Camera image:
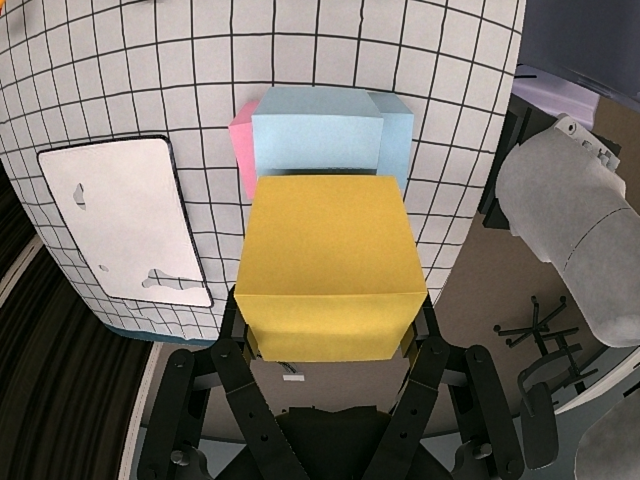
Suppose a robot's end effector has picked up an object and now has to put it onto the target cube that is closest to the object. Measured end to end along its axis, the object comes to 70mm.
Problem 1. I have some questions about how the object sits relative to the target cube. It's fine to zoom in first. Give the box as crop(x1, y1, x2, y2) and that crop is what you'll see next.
crop(150, 100, 490, 440)
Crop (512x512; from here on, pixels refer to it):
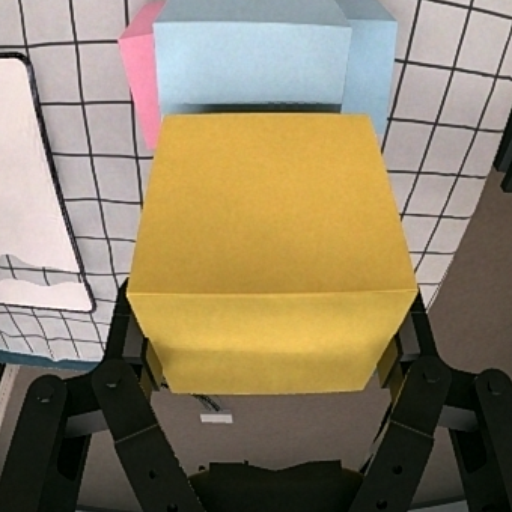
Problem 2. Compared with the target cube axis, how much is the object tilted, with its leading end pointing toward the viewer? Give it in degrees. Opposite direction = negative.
7
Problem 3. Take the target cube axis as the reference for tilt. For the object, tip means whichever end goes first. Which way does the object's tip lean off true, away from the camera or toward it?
Toward
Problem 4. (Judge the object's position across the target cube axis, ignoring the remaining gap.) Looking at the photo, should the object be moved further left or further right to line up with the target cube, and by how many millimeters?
Further left, 5.0 mm
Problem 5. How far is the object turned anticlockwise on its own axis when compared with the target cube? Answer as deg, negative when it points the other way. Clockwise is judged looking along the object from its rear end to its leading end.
2
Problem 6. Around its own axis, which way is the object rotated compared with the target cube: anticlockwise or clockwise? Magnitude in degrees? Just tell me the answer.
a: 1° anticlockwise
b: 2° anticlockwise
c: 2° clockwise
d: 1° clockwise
b
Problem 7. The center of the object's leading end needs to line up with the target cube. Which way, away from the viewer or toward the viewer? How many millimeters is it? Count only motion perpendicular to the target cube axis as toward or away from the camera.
toward, 25.3 mm
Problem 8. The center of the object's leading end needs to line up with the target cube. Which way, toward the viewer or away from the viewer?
toward
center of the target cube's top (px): [250, 111]
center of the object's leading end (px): [265, 186]
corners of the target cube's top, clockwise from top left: [151, 21], [355, 27], [330, 187], [165, 183]
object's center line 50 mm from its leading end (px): [268, 298]
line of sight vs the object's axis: 45°
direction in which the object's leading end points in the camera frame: [-0.01, -0.75, 0.67]
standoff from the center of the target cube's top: 14.0 mm
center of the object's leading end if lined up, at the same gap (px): [250, 130]
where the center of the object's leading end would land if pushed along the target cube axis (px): [264, 164]
